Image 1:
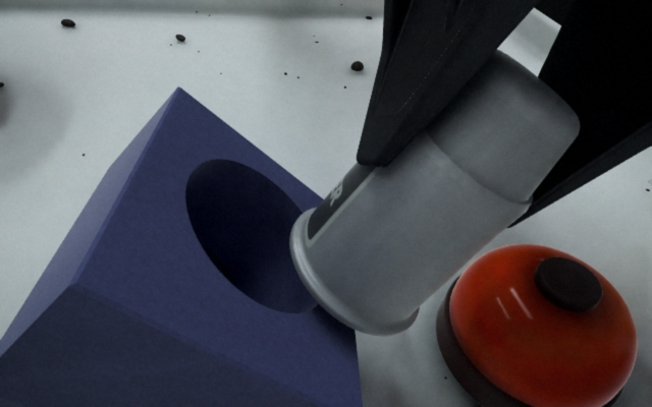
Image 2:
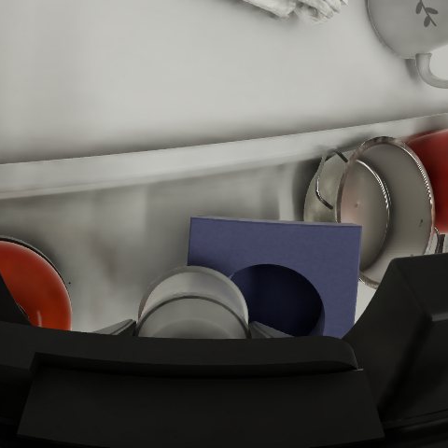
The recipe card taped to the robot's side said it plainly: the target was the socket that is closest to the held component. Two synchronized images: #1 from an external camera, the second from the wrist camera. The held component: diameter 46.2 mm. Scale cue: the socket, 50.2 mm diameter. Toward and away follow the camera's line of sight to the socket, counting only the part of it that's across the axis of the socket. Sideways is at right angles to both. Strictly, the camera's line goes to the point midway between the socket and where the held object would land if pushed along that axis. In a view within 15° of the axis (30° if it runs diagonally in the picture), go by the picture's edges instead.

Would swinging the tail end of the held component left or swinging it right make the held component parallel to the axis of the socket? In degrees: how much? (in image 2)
Left, 11°
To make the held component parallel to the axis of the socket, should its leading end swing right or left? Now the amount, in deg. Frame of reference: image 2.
Right, 11°
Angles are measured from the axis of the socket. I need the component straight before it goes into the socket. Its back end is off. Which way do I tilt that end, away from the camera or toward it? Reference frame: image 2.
Away from the camera.
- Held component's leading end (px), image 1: (354, 269)
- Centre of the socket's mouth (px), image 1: (264, 230)
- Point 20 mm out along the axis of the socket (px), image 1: (314, 189)
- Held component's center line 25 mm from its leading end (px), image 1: (405, 216)
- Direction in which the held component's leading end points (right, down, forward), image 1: [-0.53, 0.66, 0.53]
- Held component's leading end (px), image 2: (193, 317)
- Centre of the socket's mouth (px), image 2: (266, 320)
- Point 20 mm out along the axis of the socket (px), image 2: (261, 332)
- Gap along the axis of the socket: 7 mm
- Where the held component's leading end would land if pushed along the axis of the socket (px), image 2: (196, 314)
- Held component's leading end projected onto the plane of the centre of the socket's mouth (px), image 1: (338, 280)
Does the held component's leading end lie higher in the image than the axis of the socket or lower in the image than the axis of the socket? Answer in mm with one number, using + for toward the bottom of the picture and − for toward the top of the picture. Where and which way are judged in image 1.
25
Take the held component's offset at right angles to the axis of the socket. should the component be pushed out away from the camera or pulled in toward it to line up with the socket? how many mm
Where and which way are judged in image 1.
pulled in toward the camera, 17 mm
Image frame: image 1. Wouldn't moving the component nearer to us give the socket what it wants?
Yes
